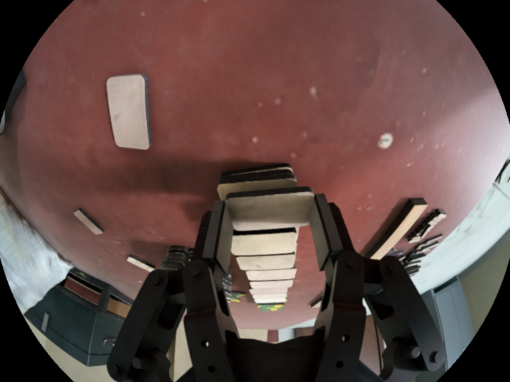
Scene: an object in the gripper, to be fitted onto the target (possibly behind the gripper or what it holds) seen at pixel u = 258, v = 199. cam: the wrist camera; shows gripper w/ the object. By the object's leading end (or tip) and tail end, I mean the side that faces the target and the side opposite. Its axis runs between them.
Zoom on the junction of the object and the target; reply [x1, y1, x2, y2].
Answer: [190, 110, 380, 300]
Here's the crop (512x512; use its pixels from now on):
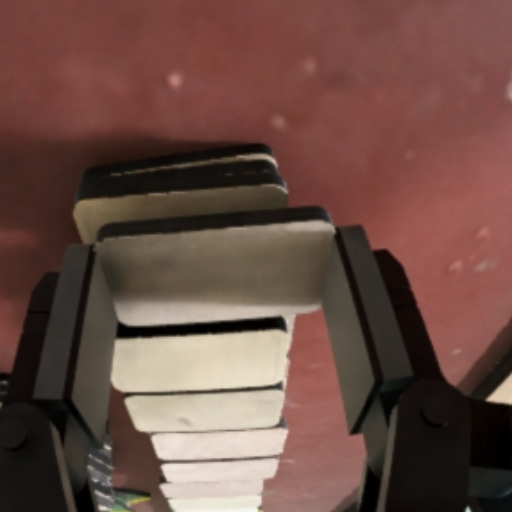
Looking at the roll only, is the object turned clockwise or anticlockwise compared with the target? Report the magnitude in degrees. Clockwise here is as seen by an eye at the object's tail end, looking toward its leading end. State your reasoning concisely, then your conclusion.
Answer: Across its leading end, its midline runs from (107, 271) to (325, 253)
Matched to the target, that would run from (107, 270) to (325, 254)
So it's rolled about 0°
So: 0°
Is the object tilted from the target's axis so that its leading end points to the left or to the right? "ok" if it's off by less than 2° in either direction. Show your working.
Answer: Leading end at (216, 263)
10 mm back along its center line: (218, 299)
If it were straight, that would be at (218, 300)
The difference has a component of 0.0 px to the right
At about 4.98 px/mm, that's 0.0 / 4.98 = 0.0 mm
Its tail end leans asin(0.0 / 10) = 0° that way
So: ok
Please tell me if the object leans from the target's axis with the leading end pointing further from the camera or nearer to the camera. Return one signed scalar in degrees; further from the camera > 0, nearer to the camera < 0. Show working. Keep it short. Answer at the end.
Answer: If it were straight, the object would be seen about 48° from end-on
It's seen about 47° from end-on
Its tail end leans 48 - 47 = 1° nearer to the camera, so its leading end points further from the camera
So: +1
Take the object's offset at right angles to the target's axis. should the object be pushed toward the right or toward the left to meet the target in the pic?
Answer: toward the left
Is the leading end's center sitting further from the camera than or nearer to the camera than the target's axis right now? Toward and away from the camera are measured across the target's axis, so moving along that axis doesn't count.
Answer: Nearer
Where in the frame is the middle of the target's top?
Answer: (184, 240)
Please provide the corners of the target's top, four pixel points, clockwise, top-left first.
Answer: (67, 201), (290, 183), (285, 273), (97, 285)
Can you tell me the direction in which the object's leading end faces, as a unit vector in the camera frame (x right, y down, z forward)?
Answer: [0.02, -0.66, 0.75]
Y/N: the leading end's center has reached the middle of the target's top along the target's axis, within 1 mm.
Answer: No
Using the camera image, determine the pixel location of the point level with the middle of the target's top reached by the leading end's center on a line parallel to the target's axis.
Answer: (214, 233)
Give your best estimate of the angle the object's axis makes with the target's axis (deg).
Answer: 1°
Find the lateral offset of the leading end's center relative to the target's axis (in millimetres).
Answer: 7.4 mm
